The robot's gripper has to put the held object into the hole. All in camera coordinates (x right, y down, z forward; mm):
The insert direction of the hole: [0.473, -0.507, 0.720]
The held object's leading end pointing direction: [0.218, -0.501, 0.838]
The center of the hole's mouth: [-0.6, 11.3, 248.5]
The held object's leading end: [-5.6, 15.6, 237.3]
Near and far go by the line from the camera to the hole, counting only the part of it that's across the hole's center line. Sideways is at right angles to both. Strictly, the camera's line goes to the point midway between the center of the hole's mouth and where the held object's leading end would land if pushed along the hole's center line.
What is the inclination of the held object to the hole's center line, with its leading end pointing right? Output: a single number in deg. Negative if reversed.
-11

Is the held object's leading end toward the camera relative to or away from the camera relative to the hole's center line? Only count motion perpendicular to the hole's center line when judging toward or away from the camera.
toward

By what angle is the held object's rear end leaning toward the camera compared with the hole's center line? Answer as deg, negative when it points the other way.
12
